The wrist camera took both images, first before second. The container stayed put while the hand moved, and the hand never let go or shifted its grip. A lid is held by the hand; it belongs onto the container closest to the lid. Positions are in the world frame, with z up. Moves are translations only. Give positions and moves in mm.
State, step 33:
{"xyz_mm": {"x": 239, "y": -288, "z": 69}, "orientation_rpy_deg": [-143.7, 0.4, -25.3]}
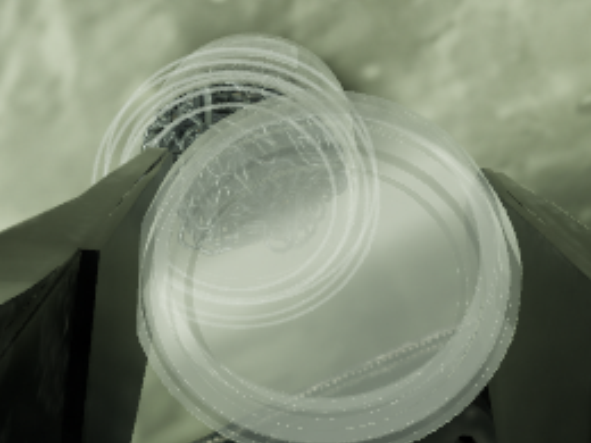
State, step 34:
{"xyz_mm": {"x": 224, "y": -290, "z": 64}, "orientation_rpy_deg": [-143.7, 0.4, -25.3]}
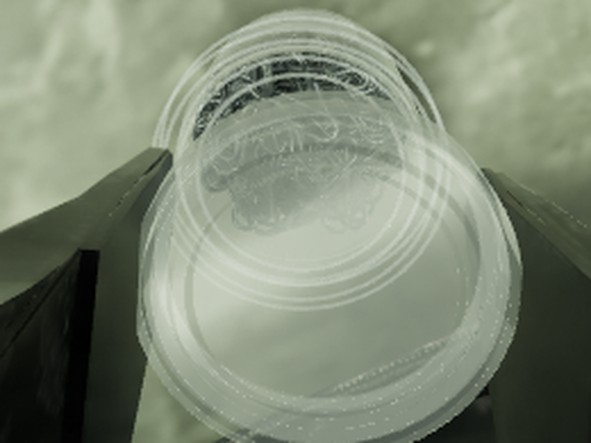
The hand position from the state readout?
{"x": 224, "y": -290, "z": 64}

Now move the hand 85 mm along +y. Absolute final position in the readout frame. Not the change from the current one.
{"x": 224, "y": -205, "z": 64}

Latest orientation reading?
[-143.7, 0.4, -25.3]
